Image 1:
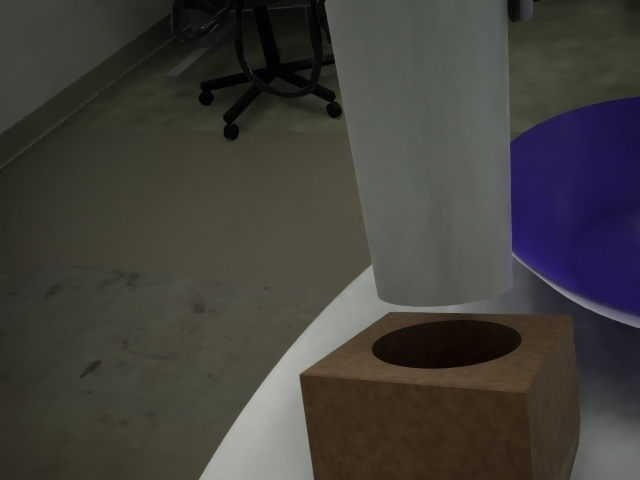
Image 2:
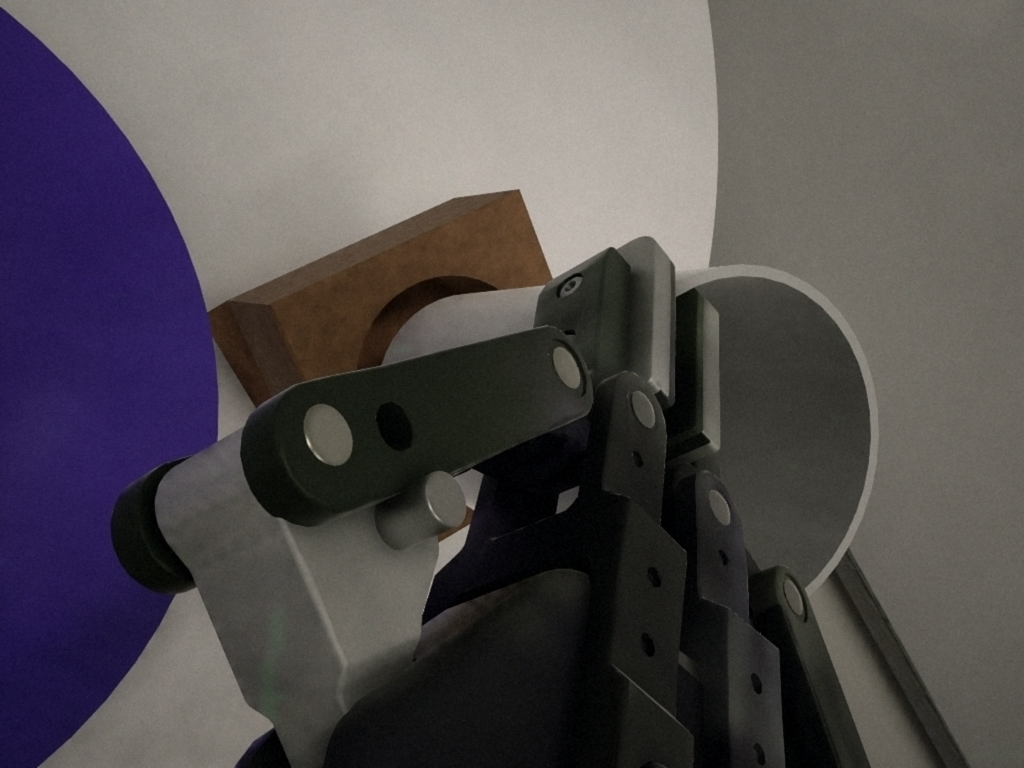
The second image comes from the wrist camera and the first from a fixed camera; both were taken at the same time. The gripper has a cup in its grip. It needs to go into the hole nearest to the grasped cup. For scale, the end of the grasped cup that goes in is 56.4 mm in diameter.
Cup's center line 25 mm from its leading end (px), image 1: [437, 225]
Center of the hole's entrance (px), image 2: [452, 377]
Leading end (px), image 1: [443, 288]
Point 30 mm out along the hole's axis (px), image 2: [500, 387]
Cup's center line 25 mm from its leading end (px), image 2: [512, 401]
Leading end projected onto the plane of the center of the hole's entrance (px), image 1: [449, 338]
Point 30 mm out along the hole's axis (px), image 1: [436, 266]
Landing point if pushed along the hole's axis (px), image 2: [438, 384]

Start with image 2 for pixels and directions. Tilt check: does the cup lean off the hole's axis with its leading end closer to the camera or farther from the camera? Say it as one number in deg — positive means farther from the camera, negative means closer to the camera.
0
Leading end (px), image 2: [469, 391]

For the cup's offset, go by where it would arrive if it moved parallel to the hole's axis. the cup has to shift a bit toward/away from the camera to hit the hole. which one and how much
away, 4 mm

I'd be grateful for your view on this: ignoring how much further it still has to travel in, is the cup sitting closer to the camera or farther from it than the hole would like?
closer

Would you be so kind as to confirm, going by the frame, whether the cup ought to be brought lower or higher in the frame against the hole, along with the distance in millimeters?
Higher, 3 mm
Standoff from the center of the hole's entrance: 20 mm
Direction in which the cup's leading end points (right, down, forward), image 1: [0.12, 0.98, 0.14]
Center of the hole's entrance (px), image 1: [445, 341]

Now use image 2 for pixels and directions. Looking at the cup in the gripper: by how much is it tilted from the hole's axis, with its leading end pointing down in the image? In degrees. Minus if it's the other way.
0

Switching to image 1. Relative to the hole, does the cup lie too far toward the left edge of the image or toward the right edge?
It lies too far toward the right edge.
